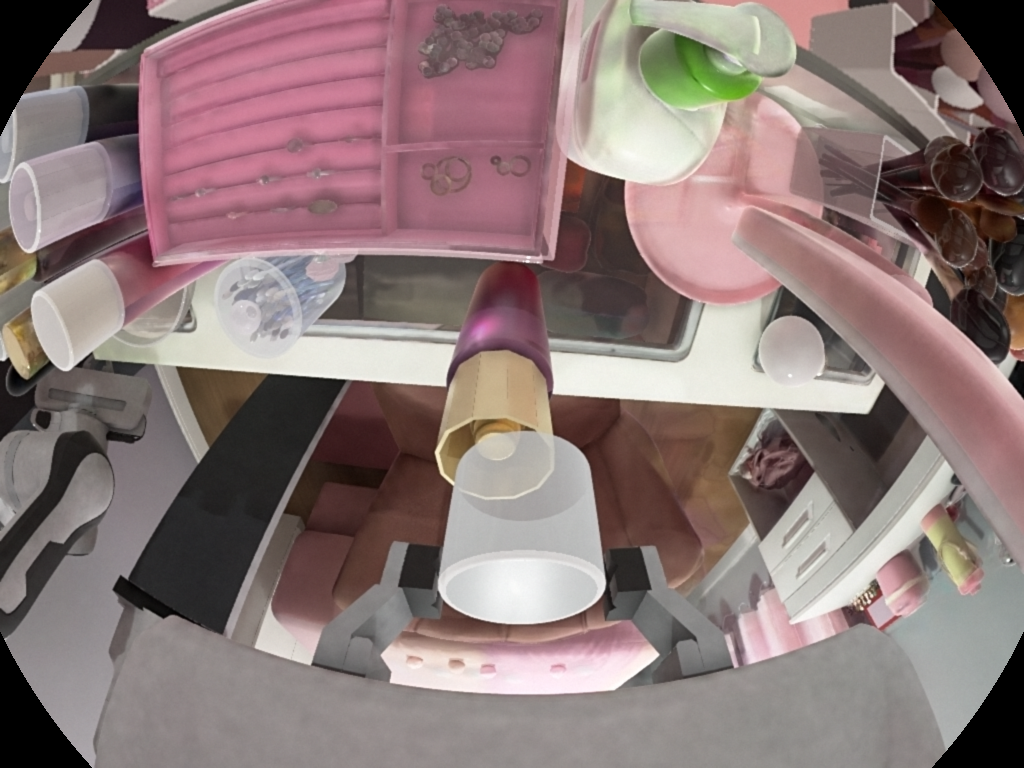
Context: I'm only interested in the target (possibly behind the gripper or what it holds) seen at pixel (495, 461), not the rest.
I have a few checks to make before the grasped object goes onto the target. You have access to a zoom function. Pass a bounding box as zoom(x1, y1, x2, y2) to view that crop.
zoom(400, 360, 670, 630)
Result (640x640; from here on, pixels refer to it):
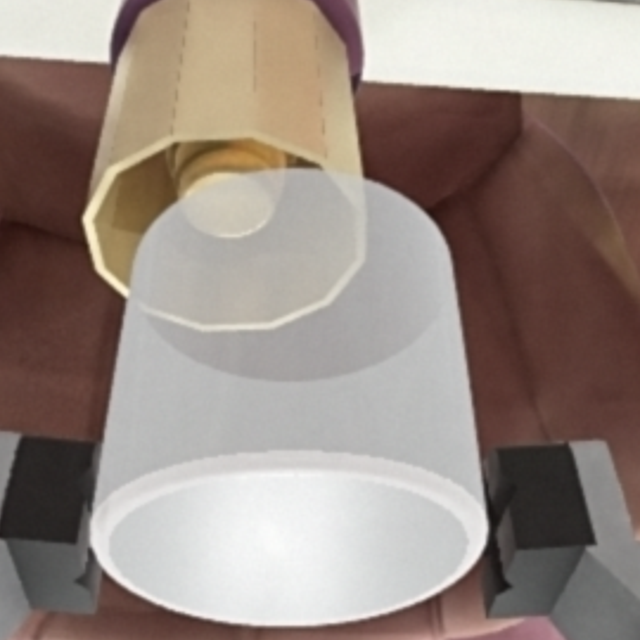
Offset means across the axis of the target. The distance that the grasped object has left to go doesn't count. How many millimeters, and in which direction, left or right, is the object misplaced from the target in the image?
10 mm, right
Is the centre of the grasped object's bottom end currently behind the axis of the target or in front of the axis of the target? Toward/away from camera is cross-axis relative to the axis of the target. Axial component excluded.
Behind
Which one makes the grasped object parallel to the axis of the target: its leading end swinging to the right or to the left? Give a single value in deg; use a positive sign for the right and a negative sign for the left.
-1.0
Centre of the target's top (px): (225, 241)
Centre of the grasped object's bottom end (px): (292, 287)
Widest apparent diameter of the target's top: 282 px
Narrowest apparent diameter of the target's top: 201 px
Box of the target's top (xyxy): [85, 129, 367, 332]
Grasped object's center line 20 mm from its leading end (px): (293, 393)
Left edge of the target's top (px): (83, 238)
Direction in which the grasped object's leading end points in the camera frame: [0.02, -0.56, 0.83]
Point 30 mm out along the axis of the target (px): (218, 405)
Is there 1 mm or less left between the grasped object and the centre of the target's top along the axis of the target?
No
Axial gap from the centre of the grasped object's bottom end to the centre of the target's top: 3 mm
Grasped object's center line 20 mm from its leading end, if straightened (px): (295, 393)
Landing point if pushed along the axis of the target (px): (292, 272)
